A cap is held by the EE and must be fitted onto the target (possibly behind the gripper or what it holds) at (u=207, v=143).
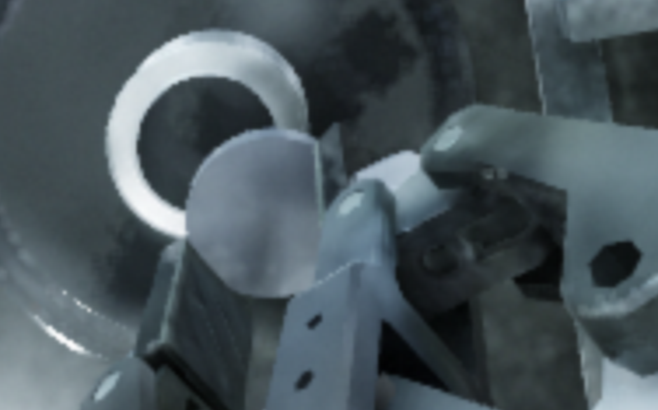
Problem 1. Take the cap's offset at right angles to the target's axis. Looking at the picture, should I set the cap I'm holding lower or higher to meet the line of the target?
higher
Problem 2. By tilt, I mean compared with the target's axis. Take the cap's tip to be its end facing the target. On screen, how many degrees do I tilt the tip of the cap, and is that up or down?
10°, down
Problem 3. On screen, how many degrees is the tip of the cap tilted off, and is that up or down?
10°, up
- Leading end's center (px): (272,206)
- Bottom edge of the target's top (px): (207,218)
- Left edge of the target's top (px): (131,145)
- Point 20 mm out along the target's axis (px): (199,164)
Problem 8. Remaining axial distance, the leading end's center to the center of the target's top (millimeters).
Unclear from nearly end-on: probably 1 to 21 mm. A side view would help.
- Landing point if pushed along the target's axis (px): (272,191)
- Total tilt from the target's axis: 10°
